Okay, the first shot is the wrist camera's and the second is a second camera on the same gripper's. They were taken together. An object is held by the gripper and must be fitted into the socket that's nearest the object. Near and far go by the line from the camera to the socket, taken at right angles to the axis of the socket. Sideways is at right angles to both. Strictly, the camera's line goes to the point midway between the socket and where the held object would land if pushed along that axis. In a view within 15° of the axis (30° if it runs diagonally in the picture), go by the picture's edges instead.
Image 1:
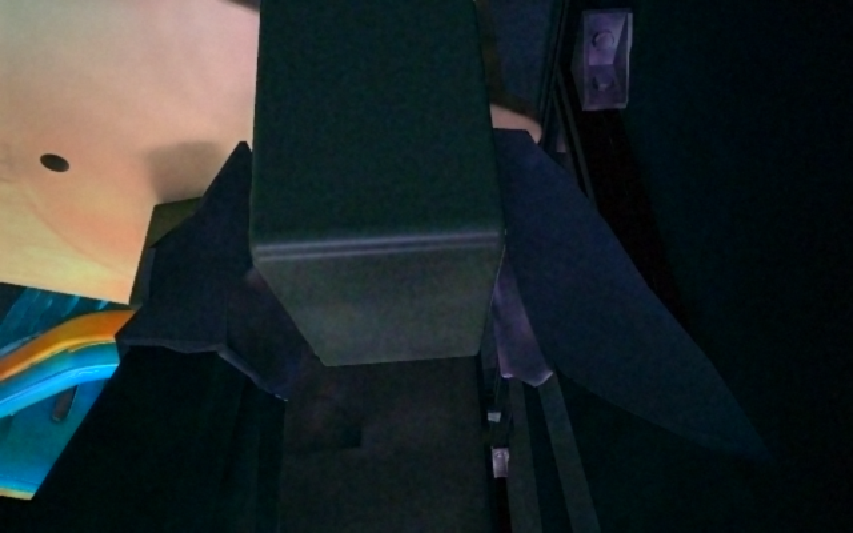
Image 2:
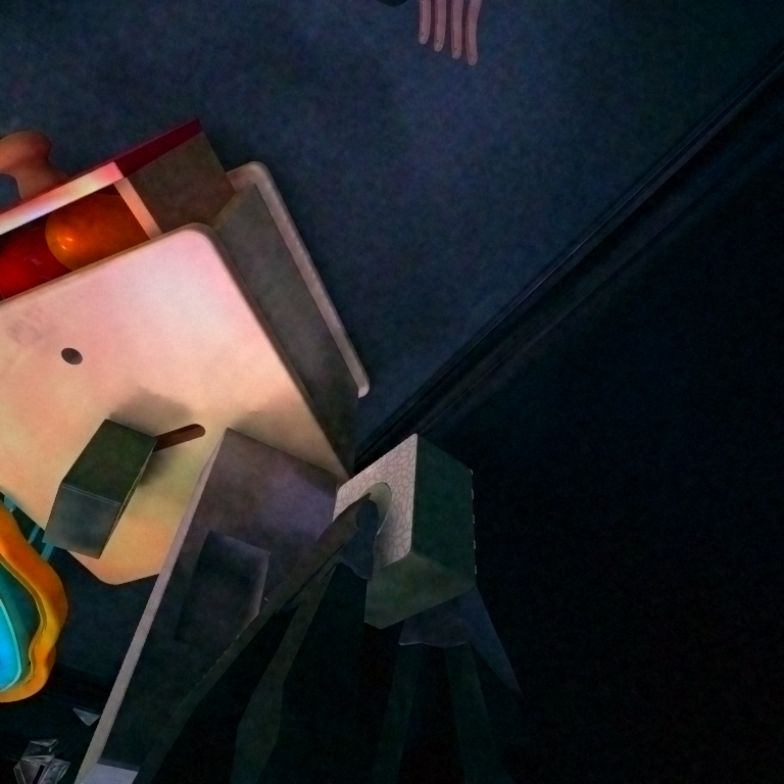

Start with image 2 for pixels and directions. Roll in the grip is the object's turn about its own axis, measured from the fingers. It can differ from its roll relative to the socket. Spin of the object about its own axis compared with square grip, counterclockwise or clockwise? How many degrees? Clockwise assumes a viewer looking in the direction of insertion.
1° counterclockwise

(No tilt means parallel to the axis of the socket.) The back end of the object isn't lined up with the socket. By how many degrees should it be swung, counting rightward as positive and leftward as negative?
-12°

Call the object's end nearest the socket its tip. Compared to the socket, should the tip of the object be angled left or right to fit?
Right.

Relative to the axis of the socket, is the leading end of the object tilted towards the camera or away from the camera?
Away

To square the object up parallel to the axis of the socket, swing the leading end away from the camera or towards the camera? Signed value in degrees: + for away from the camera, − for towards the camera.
-5

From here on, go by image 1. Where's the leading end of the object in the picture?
(395, 242)

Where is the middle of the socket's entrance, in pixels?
(309, 358)

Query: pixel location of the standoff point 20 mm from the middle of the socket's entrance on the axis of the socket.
(272, 313)

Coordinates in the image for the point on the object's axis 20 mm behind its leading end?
(384, 168)

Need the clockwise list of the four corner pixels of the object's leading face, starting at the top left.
(324, 144), (453, 136), (478, 358), (325, 369)

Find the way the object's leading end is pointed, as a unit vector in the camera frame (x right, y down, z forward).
[0.01, 0.41, 0.91]

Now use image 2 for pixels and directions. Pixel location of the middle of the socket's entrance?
(226, 590)

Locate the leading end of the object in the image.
(357, 555)

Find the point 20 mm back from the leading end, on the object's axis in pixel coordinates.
(401, 529)

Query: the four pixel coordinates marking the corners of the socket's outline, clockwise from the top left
(208, 529), (271, 552), (248, 661), (170, 639)

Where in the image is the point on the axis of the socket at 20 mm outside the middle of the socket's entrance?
(252, 555)

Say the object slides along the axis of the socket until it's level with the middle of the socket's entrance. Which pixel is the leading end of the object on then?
(301, 616)

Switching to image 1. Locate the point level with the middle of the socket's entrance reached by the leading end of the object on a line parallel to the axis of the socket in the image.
(433, 346)
